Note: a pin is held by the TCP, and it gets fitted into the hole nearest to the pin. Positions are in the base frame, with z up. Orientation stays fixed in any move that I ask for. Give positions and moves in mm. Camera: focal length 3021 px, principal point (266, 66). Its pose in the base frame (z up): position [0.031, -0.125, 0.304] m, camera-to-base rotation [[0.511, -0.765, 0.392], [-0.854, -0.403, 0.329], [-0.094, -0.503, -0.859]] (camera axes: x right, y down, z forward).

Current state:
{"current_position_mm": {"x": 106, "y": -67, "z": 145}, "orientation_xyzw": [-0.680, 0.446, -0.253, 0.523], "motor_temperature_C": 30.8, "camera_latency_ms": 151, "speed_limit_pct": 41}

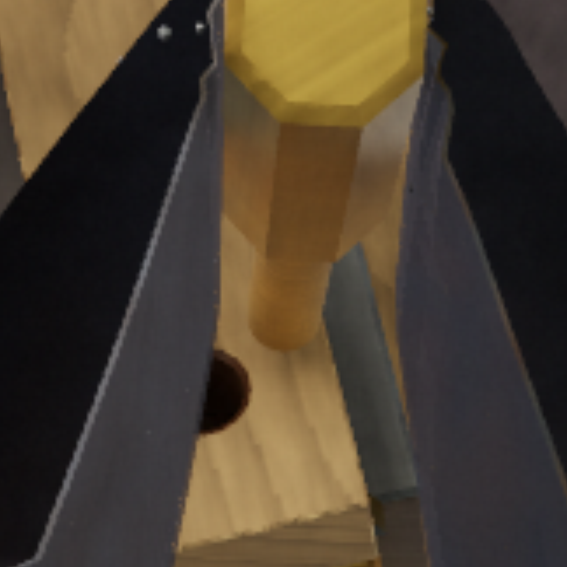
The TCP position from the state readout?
{"x": 106, "y": -67, "z": 145}

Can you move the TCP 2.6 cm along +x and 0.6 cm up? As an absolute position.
{"x": 132, "y": -67, "z": 151}

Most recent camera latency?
151 ms
